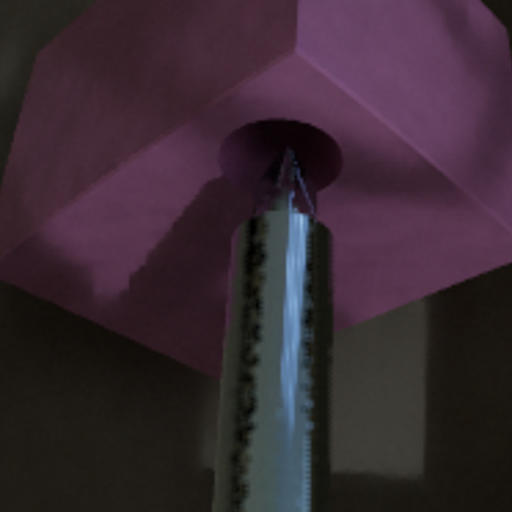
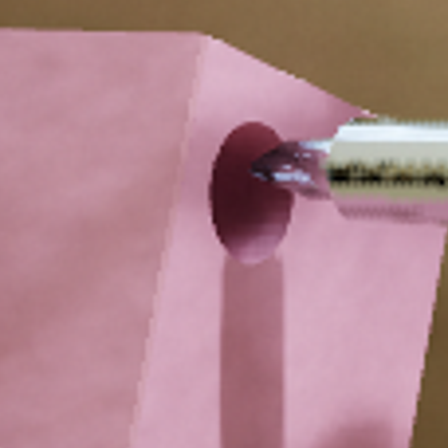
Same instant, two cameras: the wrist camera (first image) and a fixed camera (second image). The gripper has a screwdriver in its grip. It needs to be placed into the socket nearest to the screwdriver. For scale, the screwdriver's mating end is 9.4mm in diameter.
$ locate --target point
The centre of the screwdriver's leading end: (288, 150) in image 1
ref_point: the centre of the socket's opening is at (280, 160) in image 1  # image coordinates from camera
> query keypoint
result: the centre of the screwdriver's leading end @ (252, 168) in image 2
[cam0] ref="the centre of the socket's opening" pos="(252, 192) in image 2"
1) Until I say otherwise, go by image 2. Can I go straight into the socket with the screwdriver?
No. Move the screwdriver 2.1 mm toward the bottom of the picture. Then guide it straight in.
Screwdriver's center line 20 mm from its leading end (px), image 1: (279, 319)
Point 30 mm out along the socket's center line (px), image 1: (266, 430)
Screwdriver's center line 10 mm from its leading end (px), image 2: (345, 170)
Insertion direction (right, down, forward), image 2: [-0.85, -0.03, 0.53]
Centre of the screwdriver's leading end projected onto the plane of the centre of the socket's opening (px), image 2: (249, 168)
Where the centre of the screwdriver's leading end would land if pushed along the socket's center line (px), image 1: (288, 147)
